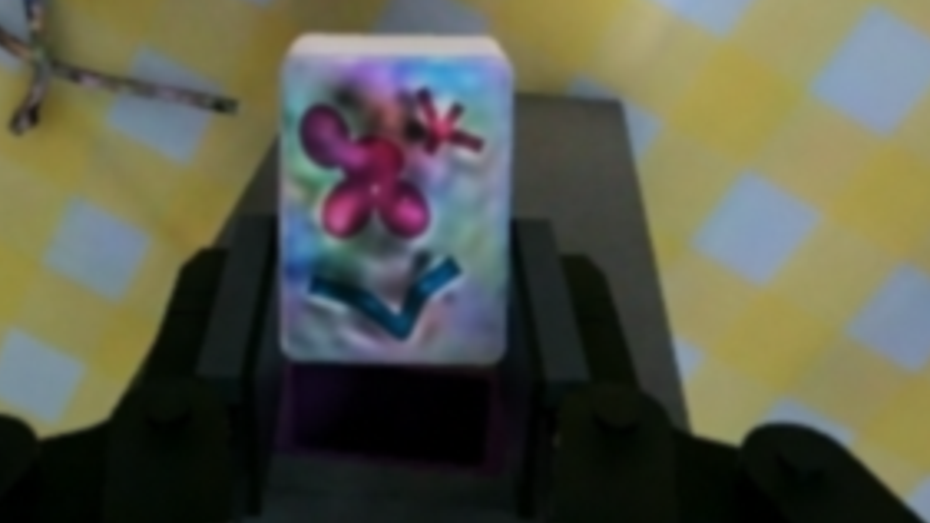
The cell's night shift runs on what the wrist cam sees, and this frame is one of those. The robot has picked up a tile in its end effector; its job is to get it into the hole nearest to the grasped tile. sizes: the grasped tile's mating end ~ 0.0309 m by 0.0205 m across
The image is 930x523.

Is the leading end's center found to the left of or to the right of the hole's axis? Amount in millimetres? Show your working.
Leading end at (392, 336), hole at (384, 409)
Gap along the axis ≈ 13.1 mm
Pushed straight in, it lands at (388, 410)
Its miss has a component of 4.0 px to the right
Scale that way ≈ 6.68 px/mm
Offset = 4.0 / 6.68 = 0.6 mm
Answer: right, 0.6 mm
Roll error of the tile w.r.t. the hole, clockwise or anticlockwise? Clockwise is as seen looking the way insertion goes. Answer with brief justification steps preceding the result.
Across its leading end, its midline runs from (287, 334) to (496, 338)
Matched to the hole, that would run from (289, 329) to (497, 344)
So it's rolled about 7° anticlockwise
Answer: anticlockwise
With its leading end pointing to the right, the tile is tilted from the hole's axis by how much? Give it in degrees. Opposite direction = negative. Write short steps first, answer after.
Leading end at (392, 336)
30 mm back along its center line: (399, 134)
If it were straight, that would be at (403, 146)
The difference has a component of 4.5 px to the left
At about 7.37 px/mm, that's 4.5 / 7.37 = 0.6 mm
Its rear end leans asin(0.6 / 30) = 1° that way, so its leading end points to the right
Answer: 1
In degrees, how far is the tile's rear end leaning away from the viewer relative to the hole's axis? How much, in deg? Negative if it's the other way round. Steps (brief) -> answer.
If it were straight, the tile would be seen about 56° from end-on
It's seen about 66° from end-on
Its rear end leans 66 - 56 = 10° away from the viewer, so its leading end points toward the viewer
Answer: 10
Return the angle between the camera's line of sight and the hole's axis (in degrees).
53°
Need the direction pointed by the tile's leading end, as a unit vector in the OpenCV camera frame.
[-0.04, 0.97, 0.24]
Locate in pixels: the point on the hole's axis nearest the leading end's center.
(388, 335)
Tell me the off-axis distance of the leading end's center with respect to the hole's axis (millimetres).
0.6 mm
